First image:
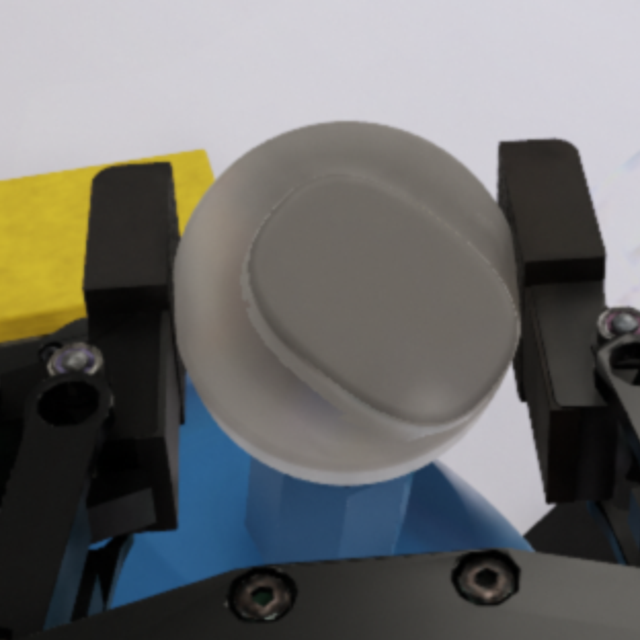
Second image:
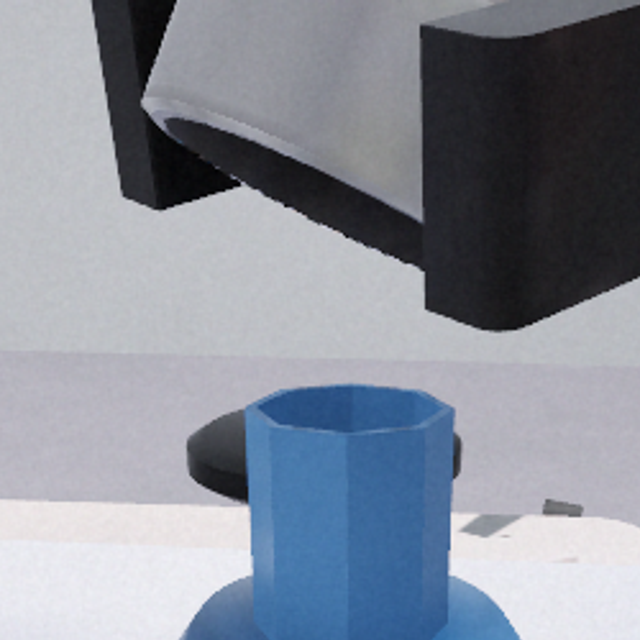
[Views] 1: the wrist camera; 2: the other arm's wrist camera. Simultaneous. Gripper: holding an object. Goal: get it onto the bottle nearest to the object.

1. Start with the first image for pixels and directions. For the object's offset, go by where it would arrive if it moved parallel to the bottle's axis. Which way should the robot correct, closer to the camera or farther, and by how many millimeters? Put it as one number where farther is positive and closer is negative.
-2 mm

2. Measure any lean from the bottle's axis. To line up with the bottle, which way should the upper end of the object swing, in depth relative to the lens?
Away from the lens

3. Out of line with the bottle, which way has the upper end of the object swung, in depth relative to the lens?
Toward the lens

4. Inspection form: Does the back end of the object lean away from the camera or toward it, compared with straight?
The back end leans 28° toward the camera.

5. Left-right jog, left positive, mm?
-1 mm

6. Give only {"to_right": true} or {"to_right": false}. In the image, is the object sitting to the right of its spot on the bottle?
{"to_right": false}

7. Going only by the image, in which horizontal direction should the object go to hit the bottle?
Rightward
